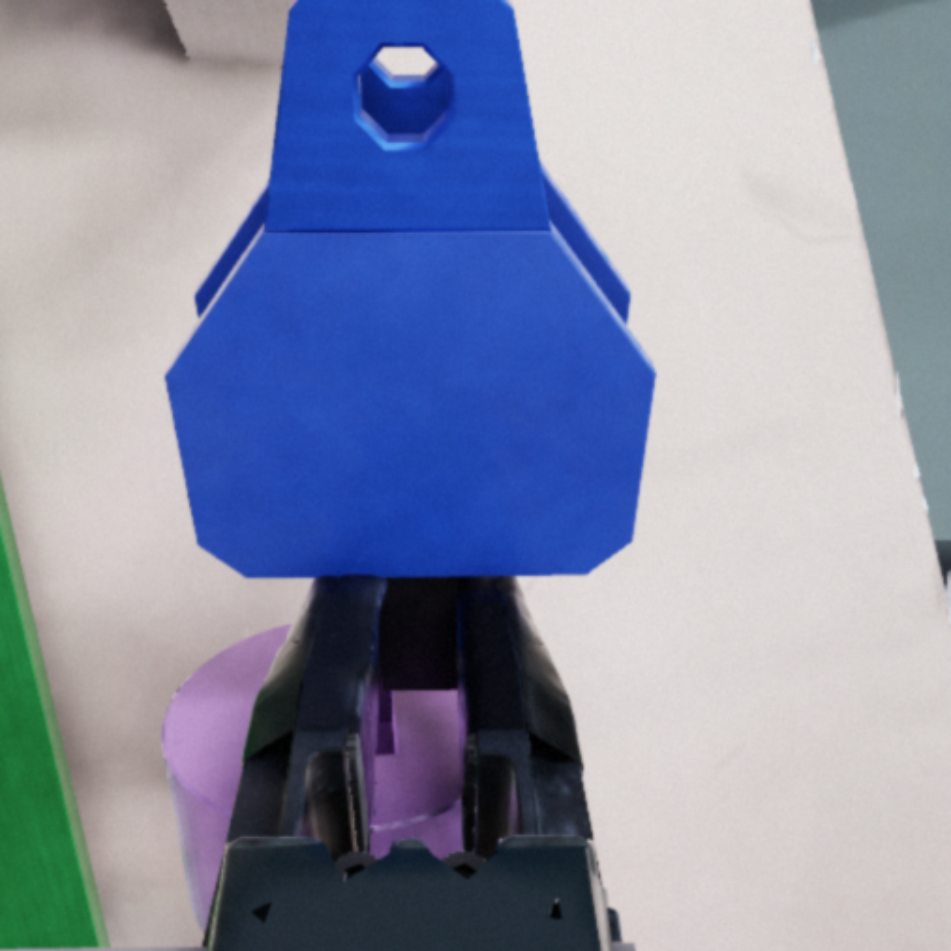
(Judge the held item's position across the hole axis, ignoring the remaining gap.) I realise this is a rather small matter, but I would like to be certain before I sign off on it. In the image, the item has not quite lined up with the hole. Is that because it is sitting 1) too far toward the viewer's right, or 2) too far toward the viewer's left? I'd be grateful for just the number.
1

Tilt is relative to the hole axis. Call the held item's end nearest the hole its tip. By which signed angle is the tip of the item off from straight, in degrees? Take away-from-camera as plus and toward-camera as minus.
+11°

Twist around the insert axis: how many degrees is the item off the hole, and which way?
5°, clockwise

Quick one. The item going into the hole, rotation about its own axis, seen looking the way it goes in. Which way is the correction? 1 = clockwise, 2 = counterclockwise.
2
